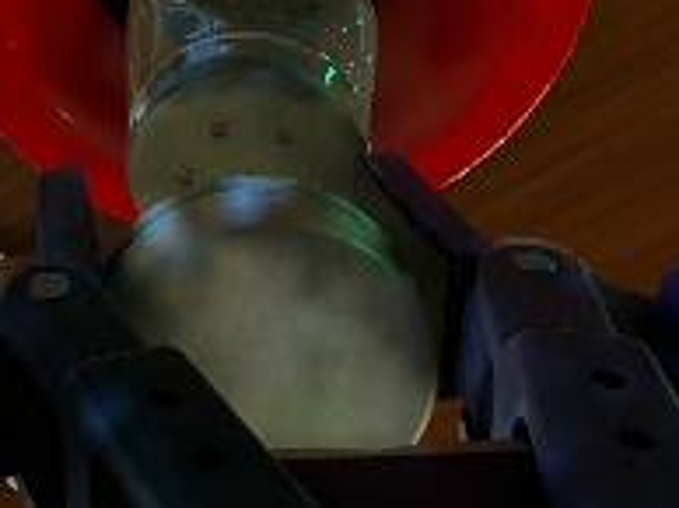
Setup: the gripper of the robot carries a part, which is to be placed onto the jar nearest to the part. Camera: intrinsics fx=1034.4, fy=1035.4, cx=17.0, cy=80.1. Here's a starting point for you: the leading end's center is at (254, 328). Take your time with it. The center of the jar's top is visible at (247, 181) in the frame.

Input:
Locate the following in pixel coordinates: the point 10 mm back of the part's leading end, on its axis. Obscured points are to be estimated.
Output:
(271, 370)

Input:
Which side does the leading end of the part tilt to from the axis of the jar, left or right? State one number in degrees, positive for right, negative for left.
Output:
-10

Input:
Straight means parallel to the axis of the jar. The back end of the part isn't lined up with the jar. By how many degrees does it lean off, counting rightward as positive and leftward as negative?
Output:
+10°

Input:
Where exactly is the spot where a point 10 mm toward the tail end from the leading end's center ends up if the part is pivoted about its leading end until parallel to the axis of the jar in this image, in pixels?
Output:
(257, 381)

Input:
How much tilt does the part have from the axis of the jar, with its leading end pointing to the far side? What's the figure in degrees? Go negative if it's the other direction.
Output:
9

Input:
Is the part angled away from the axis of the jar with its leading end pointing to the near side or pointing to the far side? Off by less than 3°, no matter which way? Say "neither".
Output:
far side

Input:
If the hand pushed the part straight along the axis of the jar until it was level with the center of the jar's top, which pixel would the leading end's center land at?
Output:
(245, 182)

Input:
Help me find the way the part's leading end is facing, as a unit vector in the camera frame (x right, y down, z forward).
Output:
[0.00, -0.32, 0.95]
